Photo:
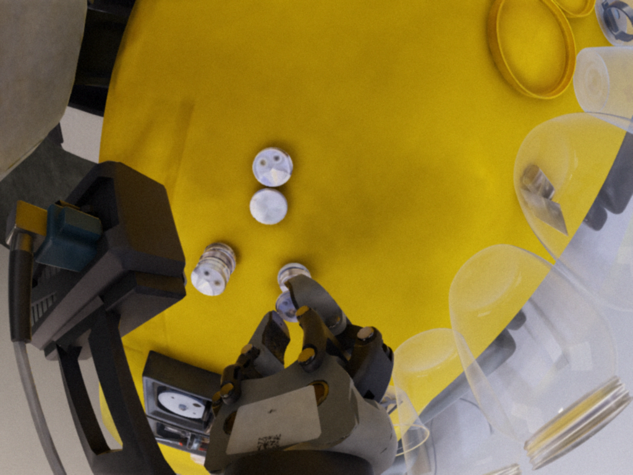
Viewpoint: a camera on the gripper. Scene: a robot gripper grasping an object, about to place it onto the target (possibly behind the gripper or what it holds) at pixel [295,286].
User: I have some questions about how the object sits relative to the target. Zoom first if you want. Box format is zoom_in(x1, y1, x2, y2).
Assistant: zoom_in(240, 220, 340, 320)
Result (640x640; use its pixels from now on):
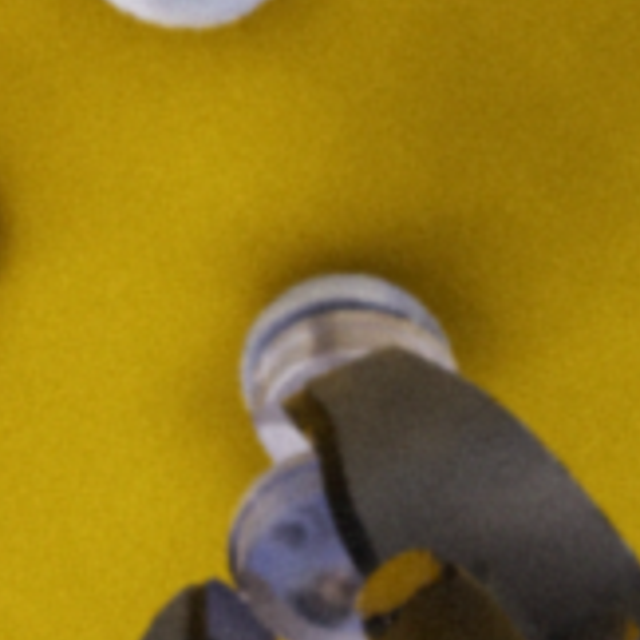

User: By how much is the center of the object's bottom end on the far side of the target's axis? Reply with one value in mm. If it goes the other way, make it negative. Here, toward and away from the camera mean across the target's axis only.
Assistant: -2

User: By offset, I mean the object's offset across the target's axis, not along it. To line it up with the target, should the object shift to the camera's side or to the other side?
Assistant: the other side

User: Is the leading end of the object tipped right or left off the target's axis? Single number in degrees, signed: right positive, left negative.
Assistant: -3.5

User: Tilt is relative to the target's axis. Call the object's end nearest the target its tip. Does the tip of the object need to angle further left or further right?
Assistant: Further right

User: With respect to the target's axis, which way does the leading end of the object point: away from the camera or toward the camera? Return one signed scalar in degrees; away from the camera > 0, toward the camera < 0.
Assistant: 5.4
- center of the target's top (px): [356, 428]
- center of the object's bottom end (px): [347, 538]
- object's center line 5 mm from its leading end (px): [348, 567]
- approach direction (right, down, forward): [-0.03, -0.49, 0.87]
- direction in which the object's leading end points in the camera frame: [-0.10, -0.41, 0.91]
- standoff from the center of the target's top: 21 mm
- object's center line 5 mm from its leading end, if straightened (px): [345, 570]
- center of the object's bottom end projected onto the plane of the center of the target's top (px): [352, 417]
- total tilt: 6.4°
